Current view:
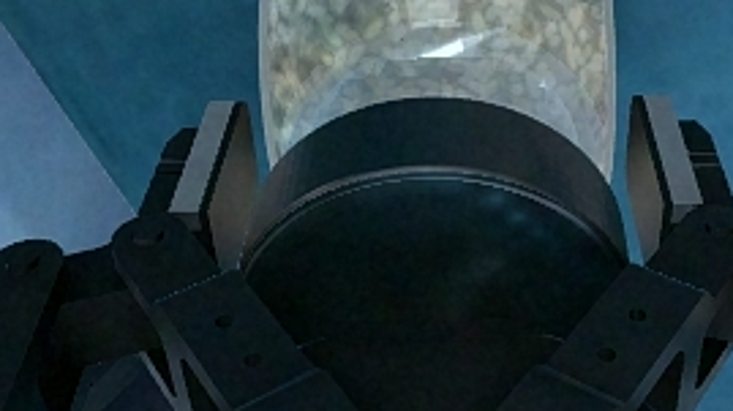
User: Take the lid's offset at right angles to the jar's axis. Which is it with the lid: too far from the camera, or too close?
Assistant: Too close to the camera, 2.6 mm.
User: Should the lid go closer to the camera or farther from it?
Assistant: Farther
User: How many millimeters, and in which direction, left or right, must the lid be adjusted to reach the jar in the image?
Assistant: 0.9 mm, right
